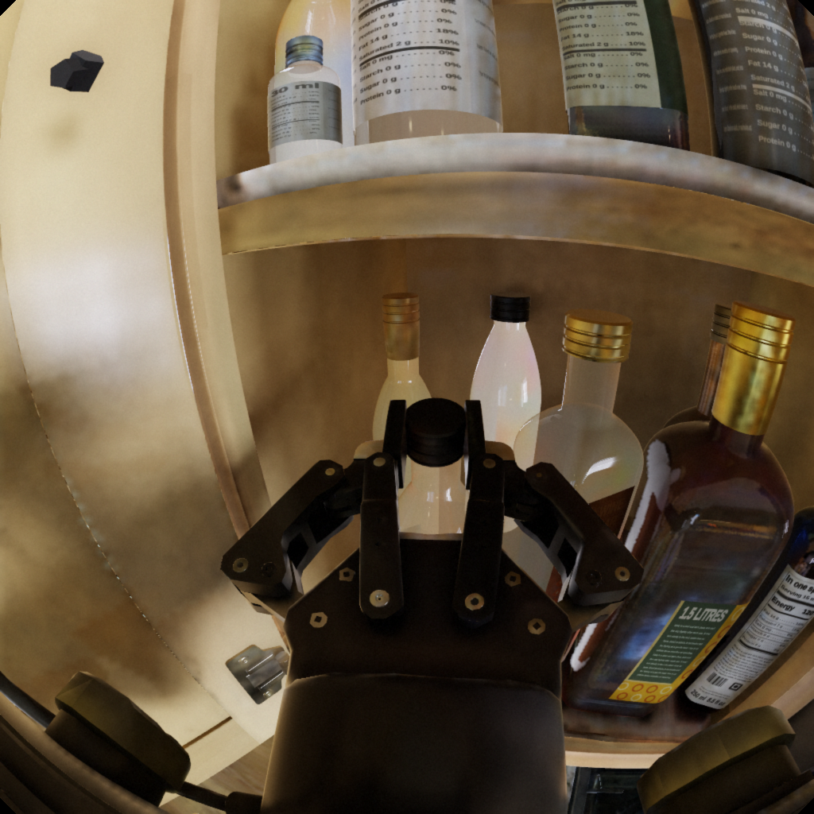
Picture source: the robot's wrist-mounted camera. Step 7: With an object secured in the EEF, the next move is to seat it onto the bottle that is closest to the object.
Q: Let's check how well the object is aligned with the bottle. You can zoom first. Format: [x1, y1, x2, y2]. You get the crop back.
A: [380, 380, 480, 480]
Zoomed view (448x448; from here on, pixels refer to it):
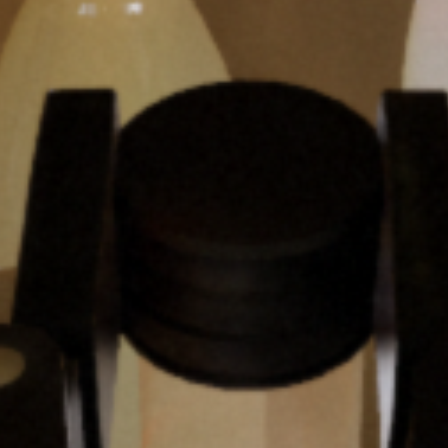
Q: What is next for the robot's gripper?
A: Tilt the object's top 11° further from the camera, pivoting on its leading end. Then slide it straight on.
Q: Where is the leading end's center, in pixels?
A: [248, 295]
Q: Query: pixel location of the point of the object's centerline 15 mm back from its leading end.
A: [247, 187]
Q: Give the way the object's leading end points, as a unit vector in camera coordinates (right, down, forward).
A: [0.05, 0.81, 0.59]
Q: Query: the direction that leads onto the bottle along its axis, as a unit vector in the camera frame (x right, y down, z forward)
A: [0.04, 0.91, 0.42]
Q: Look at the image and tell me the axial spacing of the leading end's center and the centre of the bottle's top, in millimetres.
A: 5.0 mm
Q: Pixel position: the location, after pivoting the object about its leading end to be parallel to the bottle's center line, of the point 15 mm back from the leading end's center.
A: [248, 171]
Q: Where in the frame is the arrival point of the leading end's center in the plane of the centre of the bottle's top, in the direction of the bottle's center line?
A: [248, 334]
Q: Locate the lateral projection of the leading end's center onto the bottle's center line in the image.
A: [250, 293]
